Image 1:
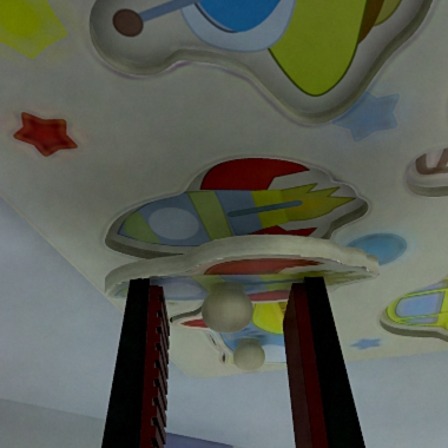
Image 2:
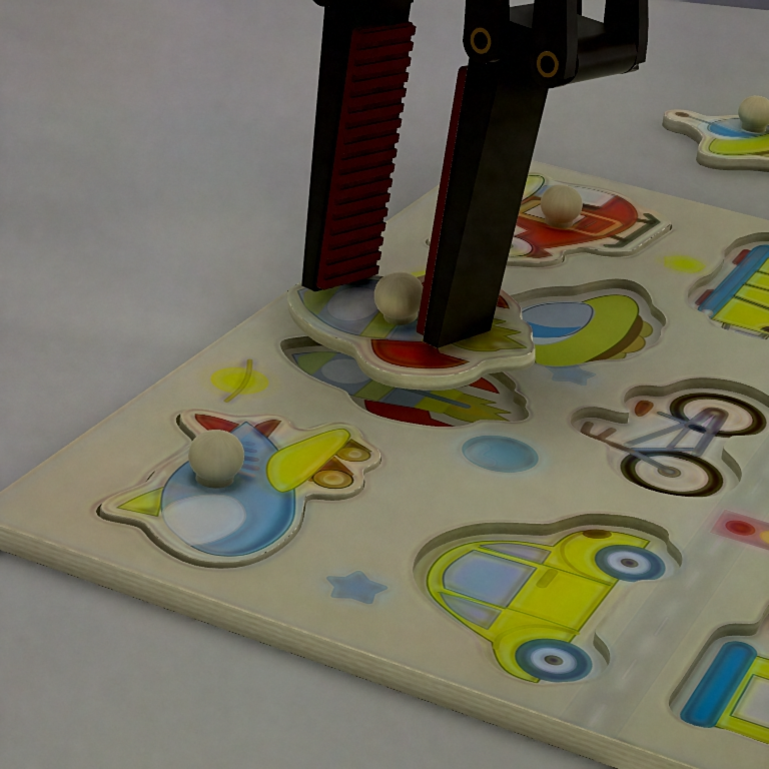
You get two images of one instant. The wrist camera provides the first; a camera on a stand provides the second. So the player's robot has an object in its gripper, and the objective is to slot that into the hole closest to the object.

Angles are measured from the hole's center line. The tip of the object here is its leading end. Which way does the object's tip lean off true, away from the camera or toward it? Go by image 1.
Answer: Toward

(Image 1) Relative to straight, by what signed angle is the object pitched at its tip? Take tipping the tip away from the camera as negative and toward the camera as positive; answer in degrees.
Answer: +14°

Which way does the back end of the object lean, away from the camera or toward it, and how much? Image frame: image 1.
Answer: Away from the camera, 14 degrees.
